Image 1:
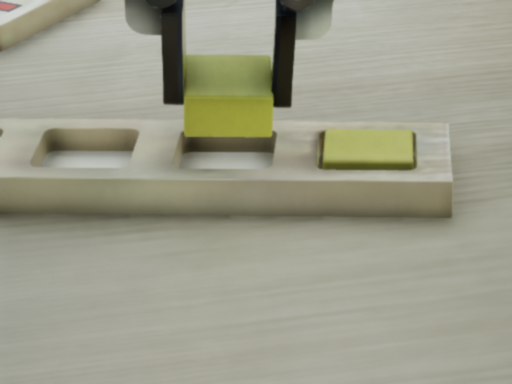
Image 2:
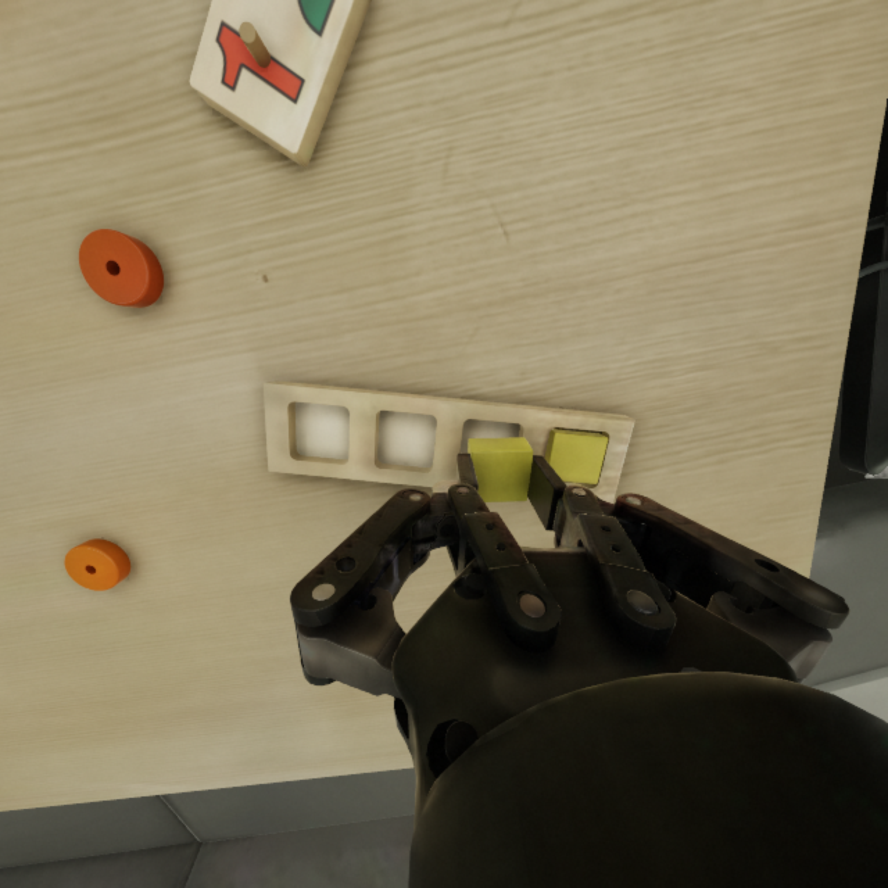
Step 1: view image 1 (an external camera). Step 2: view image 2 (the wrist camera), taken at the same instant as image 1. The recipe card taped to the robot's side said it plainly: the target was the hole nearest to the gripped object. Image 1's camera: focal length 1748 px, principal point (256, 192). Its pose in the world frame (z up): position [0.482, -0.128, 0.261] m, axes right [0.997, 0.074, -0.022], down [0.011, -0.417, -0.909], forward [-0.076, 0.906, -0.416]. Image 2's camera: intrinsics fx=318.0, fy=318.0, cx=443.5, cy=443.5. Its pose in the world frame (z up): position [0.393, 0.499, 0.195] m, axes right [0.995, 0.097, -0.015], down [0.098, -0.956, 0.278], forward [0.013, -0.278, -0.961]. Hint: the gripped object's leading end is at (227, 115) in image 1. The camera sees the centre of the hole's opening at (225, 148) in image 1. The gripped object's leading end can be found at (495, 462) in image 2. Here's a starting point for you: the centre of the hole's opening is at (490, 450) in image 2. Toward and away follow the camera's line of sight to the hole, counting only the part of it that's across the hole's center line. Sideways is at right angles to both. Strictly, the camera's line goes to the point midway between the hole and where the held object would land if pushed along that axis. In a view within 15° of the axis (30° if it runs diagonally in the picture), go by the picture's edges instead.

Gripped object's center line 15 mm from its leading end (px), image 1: (228, 78)
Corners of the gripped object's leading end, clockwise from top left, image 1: (184, 93), (269, 94), (272, 138), (183, 137)
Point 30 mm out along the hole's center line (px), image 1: (222, 70)
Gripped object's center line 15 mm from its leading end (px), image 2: (500, 476)
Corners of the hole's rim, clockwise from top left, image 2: (463, 418), (524, 424), (514, 481), (456, 476)
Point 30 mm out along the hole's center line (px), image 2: (497, 468)
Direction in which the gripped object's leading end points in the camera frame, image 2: [-0.03, -0.42, 0.91]
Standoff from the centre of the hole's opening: 13.7 mm
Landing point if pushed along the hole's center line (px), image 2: (491, 454)
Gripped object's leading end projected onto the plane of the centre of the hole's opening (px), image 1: (228, 151)
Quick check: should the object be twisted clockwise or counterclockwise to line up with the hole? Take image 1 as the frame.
clockwise
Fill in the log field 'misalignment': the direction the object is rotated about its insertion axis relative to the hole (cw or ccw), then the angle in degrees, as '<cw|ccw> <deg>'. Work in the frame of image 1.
ccw 6
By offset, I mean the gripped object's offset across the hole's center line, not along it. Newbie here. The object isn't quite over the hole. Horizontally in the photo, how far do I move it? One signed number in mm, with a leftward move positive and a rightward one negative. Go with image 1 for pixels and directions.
+1.1 mm
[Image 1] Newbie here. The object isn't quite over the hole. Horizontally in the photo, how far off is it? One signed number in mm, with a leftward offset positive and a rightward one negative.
-1.1 mm
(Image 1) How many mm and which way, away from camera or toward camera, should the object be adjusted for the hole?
2.5 mm away from the camera.
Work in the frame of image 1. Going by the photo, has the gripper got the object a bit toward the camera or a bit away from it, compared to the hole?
A bit toward the camera, 2.5 mm.
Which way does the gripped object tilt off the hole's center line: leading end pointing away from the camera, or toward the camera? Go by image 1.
Away
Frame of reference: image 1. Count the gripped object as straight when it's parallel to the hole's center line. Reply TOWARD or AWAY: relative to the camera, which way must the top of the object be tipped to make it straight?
AWAY
